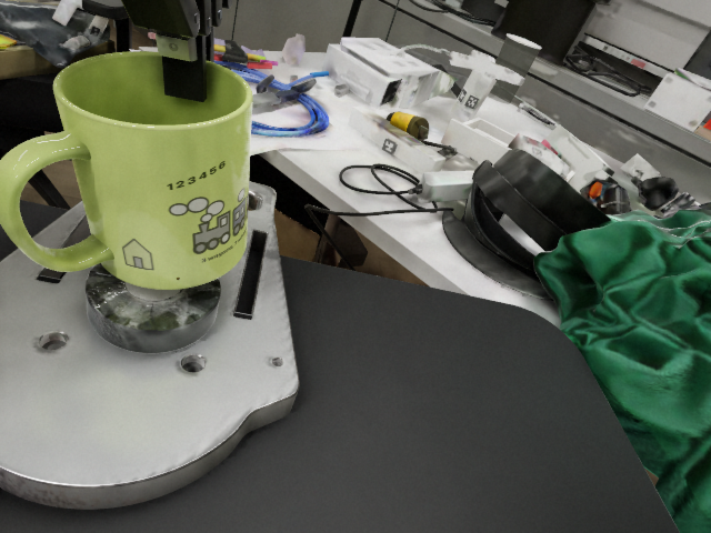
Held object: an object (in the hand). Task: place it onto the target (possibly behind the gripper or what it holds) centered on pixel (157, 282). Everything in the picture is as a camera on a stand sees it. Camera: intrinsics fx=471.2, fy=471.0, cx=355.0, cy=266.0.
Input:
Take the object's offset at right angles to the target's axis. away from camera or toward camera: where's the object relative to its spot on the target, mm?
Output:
away from camera, 26 mm
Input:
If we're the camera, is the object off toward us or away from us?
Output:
away from us
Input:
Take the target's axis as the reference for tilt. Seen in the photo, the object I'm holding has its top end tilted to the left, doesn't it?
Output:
Yes
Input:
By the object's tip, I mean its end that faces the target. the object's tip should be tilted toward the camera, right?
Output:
yes
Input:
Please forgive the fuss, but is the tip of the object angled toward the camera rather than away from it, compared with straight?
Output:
No
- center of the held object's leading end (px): (174, 241)
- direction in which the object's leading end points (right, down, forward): [-0.17, 0.74, 0.65]
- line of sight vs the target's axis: 47°
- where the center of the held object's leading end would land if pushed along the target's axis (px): (173, 255)
